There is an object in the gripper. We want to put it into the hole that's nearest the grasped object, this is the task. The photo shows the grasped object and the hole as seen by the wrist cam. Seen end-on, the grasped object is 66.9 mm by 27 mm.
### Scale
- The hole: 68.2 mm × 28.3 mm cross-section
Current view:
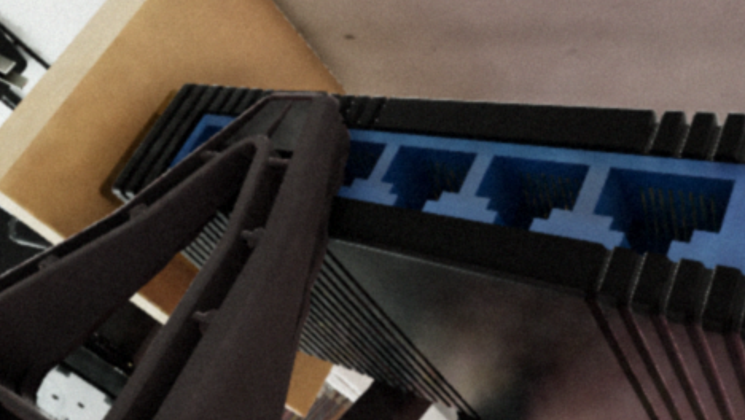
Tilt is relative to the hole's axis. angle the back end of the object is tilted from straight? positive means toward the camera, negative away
-6°

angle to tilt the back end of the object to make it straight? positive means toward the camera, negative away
+6°

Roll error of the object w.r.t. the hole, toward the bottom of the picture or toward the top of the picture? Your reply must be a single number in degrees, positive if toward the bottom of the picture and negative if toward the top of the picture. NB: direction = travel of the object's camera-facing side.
0

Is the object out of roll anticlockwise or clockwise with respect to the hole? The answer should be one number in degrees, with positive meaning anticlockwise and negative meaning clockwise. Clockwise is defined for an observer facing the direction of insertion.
0

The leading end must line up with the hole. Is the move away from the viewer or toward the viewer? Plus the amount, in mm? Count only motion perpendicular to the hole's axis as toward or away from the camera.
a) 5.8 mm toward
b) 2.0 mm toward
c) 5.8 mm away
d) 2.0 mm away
c
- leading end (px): (239, 226)
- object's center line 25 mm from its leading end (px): (324, 248)
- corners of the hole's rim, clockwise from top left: (173, 86), (342, 254), (288, 348), (95, 191)
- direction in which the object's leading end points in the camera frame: [-0.69, -0.08, 0.71]
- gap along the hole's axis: 9.2 mm
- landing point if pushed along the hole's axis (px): (216, 220)
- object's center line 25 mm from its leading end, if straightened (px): (314, 246)
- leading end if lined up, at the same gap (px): (259, 233)
